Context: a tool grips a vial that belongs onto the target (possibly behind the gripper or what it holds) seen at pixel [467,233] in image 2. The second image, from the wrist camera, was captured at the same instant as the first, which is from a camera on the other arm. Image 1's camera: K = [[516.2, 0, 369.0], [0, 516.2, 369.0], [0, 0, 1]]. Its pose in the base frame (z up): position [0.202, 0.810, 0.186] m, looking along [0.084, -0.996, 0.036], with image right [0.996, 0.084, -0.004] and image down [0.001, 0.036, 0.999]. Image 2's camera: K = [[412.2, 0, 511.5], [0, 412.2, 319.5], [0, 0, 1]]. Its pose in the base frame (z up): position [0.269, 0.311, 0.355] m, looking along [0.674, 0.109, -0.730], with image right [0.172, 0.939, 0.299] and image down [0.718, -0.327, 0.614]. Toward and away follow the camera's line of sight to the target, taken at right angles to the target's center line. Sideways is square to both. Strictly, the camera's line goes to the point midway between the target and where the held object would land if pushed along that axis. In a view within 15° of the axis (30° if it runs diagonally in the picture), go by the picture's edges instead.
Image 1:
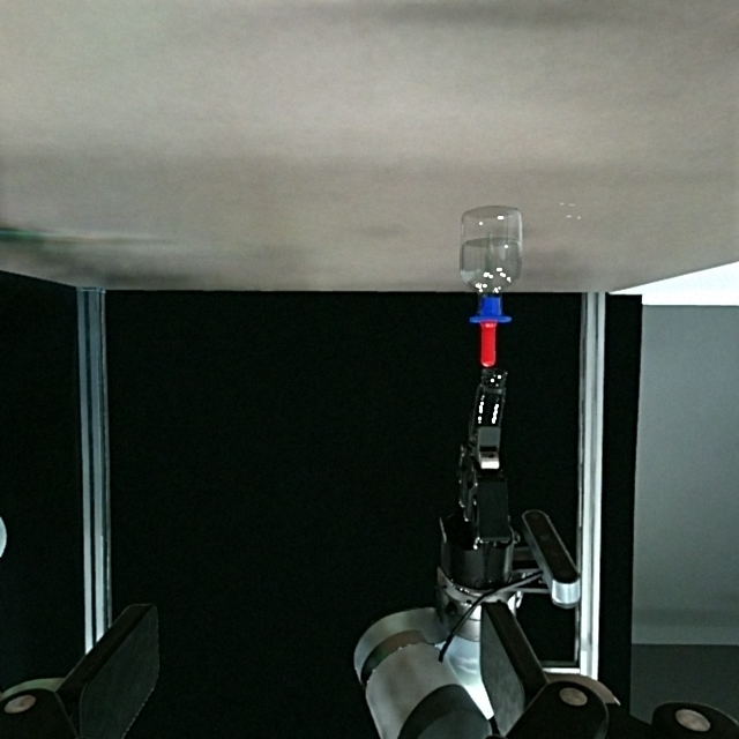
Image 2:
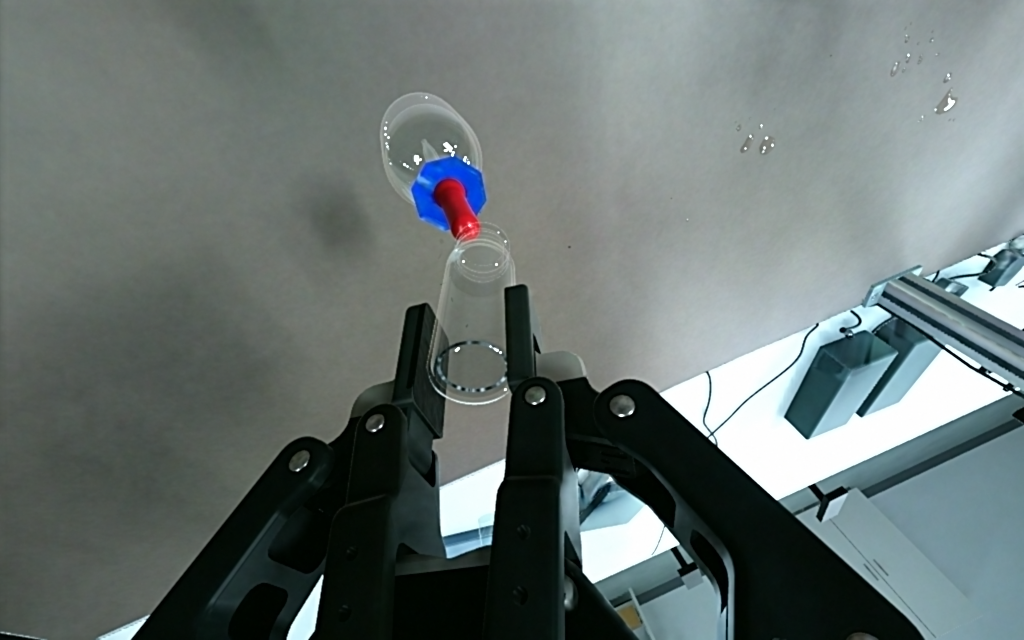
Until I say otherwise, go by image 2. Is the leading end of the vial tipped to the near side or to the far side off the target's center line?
Far side

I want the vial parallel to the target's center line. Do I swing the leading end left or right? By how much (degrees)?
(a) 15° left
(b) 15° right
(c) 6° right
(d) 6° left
a

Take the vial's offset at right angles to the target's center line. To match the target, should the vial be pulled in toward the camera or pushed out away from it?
Pulled in

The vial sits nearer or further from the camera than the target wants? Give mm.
Further, 5.7 mm.
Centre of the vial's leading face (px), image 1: (494, 371)
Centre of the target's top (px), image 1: (488, 365)
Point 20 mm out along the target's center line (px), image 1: (487, 386)
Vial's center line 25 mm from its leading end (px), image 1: (490, 395)
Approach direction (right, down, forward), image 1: [0.00, -1.00, -0.04]
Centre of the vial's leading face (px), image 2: (482, 246)
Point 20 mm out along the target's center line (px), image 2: (479, 257)
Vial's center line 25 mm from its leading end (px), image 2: (479, 279)
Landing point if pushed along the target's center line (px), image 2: (479, 240)
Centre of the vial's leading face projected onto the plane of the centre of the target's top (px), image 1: (494, 366)

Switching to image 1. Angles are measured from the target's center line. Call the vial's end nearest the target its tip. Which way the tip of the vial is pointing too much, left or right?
It points too much to the right.

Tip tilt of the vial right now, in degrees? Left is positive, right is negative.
-8°

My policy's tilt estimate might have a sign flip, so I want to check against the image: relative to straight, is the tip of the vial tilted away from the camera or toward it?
The tip is tilted toward the camera.

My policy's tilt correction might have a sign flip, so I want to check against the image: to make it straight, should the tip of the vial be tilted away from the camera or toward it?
The tip should be tilted away from the camera.
